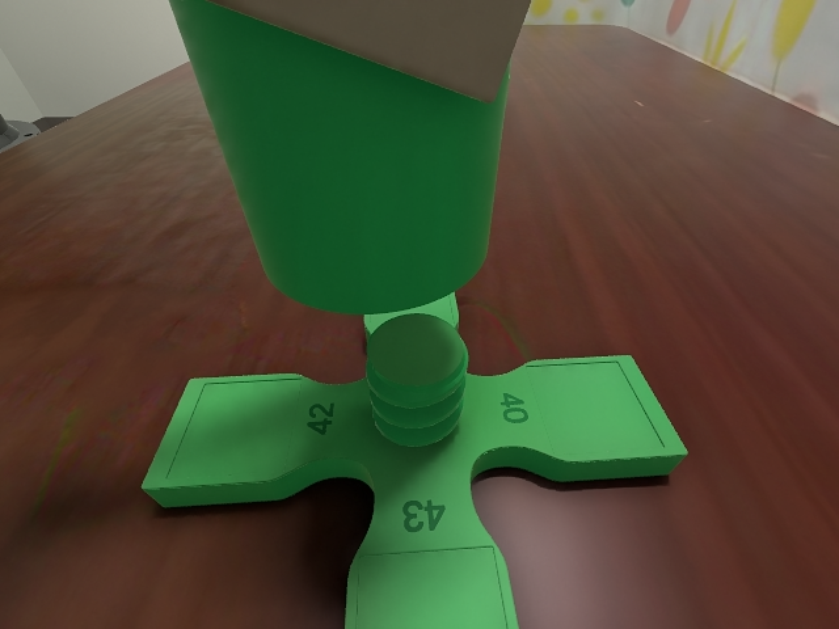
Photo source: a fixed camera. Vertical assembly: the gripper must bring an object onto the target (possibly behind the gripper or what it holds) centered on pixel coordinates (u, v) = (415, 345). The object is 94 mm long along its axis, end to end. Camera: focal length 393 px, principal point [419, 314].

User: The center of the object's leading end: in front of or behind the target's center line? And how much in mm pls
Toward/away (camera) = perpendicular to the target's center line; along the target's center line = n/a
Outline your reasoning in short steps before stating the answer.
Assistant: Bottom at [376, 238], target at [415, 345]
Gap along the axis ≈ 24.5 mm
Pushed straight on, it lands at [385, 329]
Its miss has a component of 18.8 px away from the viewer
Scale that way ≈ 3.2 px/mm
Offset = 18.8 / 3.2 = 5.9 mm
So: 5.9 mm behind
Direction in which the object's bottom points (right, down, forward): [0.01, 0.73, 0.68]
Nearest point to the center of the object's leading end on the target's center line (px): [413, 254]
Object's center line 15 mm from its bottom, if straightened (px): [368, 160]
